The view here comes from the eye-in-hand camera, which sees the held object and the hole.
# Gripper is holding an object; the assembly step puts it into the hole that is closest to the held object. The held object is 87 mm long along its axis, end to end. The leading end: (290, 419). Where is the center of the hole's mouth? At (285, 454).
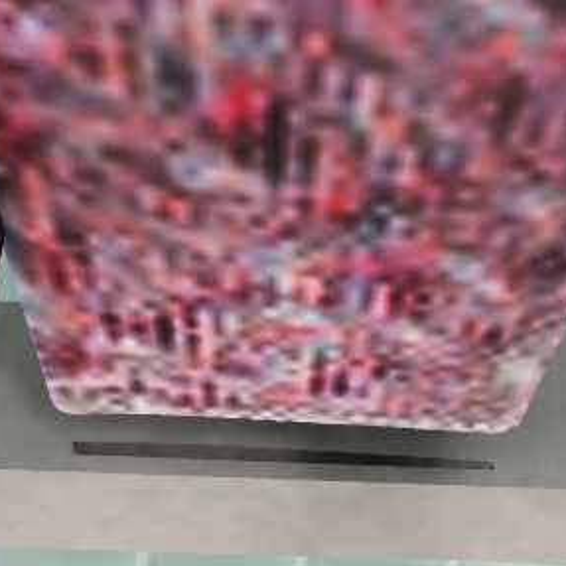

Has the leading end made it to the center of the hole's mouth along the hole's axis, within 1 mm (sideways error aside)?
No
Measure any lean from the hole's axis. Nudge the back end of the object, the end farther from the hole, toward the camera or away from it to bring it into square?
Away from it
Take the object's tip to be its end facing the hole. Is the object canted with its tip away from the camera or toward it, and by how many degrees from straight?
Tip away from the camera, 5°
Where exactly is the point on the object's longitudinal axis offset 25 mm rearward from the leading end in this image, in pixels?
(298, 297)
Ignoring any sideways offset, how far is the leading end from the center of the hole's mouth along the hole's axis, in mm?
12.2 mm
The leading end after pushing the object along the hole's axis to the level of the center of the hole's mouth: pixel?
(287, 472)
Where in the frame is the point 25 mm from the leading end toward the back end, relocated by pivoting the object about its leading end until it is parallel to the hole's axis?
(297, 280)
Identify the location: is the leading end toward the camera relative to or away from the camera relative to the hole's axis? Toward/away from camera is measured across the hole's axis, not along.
Toward
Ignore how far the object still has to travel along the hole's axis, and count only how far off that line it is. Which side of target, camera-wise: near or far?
Near.
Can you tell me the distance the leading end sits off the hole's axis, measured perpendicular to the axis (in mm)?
2.8 mm
